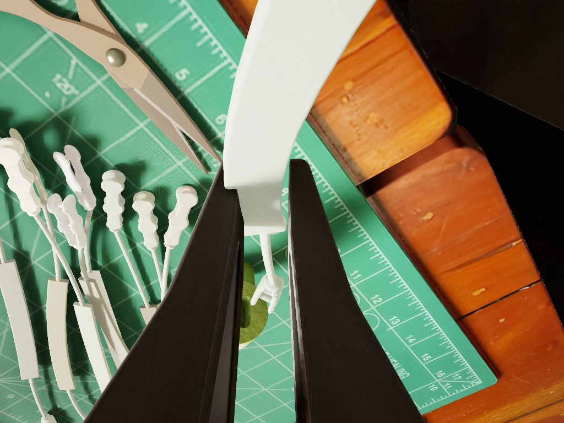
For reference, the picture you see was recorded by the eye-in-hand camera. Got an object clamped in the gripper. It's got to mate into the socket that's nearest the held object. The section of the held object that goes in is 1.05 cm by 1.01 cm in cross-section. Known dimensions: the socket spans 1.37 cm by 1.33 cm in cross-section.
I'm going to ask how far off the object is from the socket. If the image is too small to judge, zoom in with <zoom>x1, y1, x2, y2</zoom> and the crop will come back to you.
<zoom>210, 250, 320, 360</zoom>
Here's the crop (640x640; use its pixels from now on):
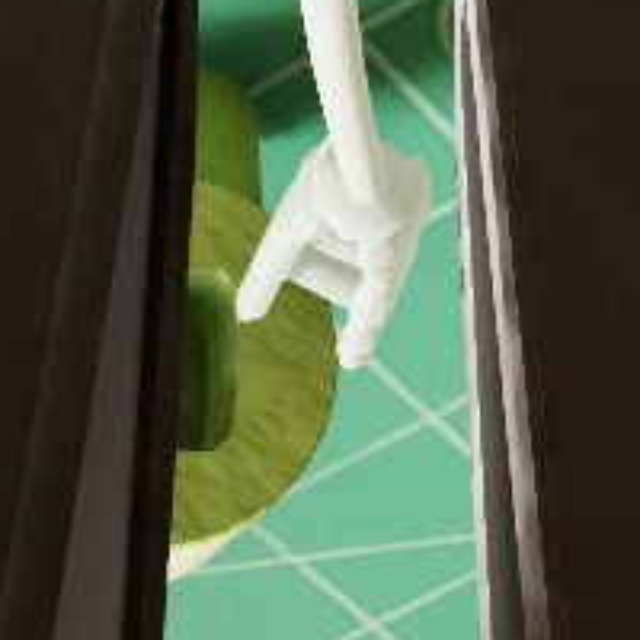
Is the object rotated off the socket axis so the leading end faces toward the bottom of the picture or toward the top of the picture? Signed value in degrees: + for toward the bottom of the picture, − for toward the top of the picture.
-1
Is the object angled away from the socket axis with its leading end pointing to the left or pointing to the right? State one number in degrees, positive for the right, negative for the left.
1
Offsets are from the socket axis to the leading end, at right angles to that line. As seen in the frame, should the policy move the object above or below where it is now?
Below
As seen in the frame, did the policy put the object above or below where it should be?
Above
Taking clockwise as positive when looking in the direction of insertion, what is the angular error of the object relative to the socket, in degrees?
22°
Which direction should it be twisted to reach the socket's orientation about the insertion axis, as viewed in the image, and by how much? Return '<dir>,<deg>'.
counterclockwise,22
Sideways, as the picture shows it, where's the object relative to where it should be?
Too far right
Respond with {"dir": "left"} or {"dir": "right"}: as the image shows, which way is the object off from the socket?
{"dir": "right"}
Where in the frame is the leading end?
[322, 283]
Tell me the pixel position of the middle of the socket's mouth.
[152, 356]
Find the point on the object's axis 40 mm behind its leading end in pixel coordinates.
[408, 170]
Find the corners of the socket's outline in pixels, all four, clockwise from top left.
[71, 259], [244, 271], [234, 453], [57, 443]
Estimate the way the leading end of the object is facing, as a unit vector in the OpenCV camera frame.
[-0.15, 0.32, 0.94]
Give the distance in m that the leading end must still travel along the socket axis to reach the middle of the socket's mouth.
Hard to tell when looking along the axis: about 0.0060 to 0.0300 m. A look from the side would settle it.
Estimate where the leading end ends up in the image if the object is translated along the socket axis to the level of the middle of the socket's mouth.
[275, 342]
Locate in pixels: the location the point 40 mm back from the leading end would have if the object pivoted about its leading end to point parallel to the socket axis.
[425, 154]
